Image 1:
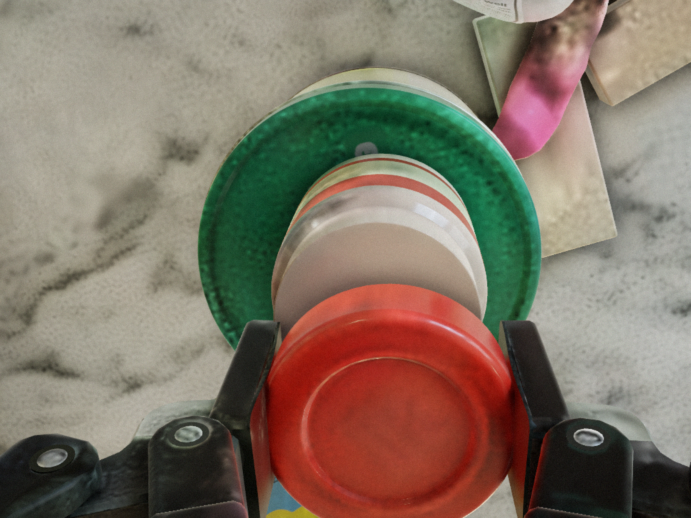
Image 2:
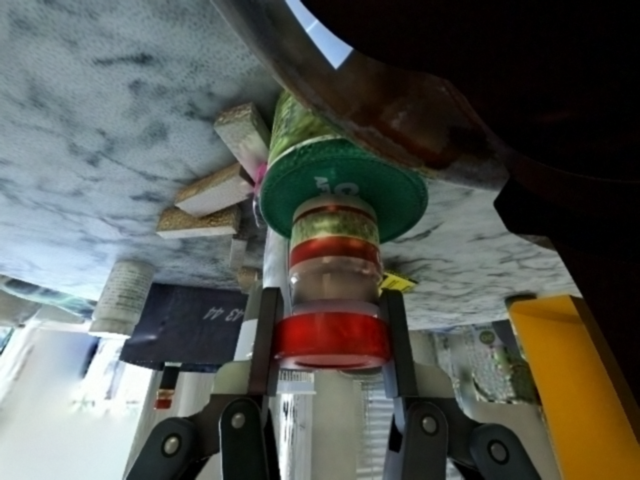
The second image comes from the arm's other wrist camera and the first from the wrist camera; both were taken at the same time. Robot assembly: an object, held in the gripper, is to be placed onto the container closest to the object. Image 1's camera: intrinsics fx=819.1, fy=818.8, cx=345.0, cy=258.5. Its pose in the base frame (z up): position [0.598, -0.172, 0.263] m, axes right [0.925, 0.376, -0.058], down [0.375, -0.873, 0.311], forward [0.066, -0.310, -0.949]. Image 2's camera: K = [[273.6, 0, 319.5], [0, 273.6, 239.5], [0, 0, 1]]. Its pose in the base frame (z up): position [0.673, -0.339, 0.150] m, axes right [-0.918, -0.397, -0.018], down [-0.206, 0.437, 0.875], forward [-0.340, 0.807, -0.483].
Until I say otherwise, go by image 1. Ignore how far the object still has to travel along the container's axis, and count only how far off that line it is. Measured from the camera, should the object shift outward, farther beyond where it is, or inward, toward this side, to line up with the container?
Inward
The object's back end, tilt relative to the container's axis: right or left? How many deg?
Left, 1°
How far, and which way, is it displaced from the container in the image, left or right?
2.8 mm right
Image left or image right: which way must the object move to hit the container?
Image left
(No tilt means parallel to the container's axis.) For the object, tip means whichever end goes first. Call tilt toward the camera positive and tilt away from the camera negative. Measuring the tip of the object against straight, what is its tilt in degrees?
+3°
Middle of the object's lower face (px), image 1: (389, 393)
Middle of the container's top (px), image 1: (376, 322)
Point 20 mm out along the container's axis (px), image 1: (374, 368)
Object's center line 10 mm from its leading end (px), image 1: (388, 422)
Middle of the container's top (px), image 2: (335, 311)
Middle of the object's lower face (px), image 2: (331, 327)
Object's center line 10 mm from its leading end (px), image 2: (331, 353)
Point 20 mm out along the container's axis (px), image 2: (336, 359)
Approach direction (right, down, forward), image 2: [0.02, -0.88, 0.48]
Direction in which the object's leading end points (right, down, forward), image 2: [0.01, -0.85, 0.52]
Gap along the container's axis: 9.0 mm
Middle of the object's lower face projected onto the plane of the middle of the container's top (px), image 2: (331, 305)
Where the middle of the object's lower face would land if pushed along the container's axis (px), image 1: (389, 371)
